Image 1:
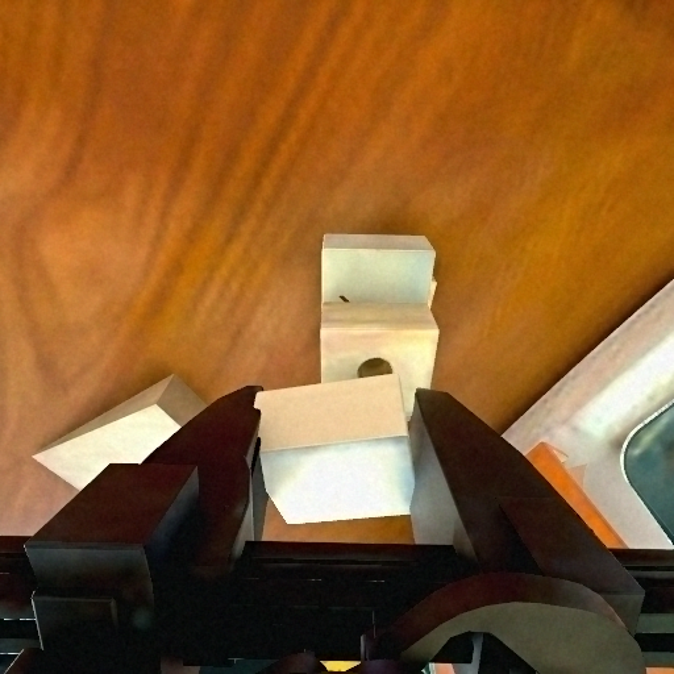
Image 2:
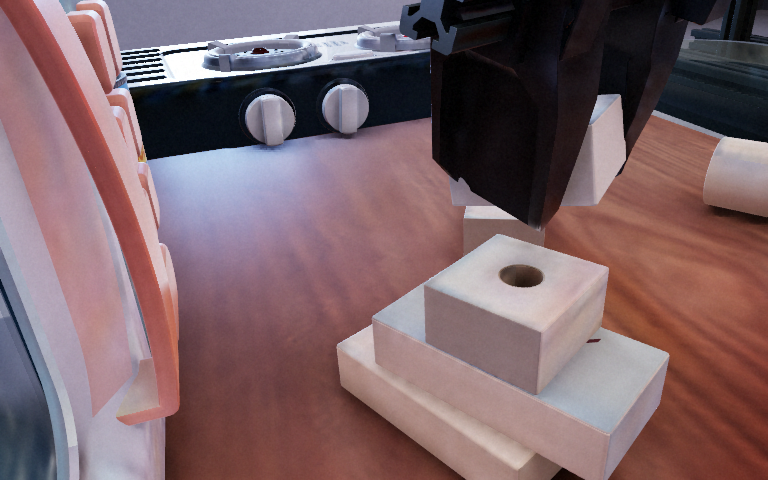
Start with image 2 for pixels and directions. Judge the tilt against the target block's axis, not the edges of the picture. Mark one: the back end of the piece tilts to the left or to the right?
left

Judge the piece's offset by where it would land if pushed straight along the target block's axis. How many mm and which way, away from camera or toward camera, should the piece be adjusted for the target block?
9 mm toward the camera.

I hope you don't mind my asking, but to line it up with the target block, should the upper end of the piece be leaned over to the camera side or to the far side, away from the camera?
Camera side

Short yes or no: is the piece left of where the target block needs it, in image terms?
No

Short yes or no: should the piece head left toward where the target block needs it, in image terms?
Yes

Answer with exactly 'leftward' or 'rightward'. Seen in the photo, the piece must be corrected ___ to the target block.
leftward
